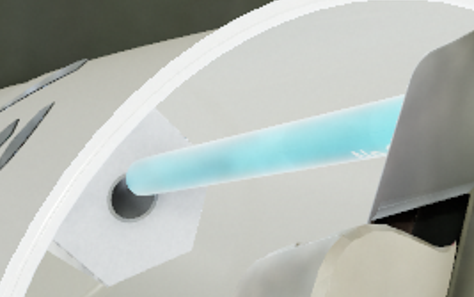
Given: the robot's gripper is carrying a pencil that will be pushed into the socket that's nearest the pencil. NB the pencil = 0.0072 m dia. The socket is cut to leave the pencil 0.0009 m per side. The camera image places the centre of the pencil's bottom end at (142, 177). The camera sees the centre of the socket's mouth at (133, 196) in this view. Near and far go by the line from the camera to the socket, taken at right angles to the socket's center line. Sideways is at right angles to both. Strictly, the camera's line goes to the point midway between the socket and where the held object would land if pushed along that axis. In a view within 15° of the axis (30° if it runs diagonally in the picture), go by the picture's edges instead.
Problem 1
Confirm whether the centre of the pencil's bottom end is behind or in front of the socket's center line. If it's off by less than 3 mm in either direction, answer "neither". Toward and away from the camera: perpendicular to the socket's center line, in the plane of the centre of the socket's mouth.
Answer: In front
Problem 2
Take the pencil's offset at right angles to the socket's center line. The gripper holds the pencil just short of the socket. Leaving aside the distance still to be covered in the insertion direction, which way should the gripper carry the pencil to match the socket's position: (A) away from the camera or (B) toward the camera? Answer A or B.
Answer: A
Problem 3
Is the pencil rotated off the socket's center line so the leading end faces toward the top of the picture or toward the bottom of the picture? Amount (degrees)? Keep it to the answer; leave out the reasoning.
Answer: Down, 9°
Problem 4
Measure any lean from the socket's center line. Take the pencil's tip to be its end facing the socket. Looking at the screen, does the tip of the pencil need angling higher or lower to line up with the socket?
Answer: Higher
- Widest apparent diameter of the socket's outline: 47 px
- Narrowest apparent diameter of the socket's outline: 41 px
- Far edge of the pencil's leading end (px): (159, 183)
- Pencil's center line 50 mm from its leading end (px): (248, 155)
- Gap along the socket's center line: 17.0 mm
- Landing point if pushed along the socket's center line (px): (115, 168)
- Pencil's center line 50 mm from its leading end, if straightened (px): (247, 211)
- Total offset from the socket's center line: 7.3 mm
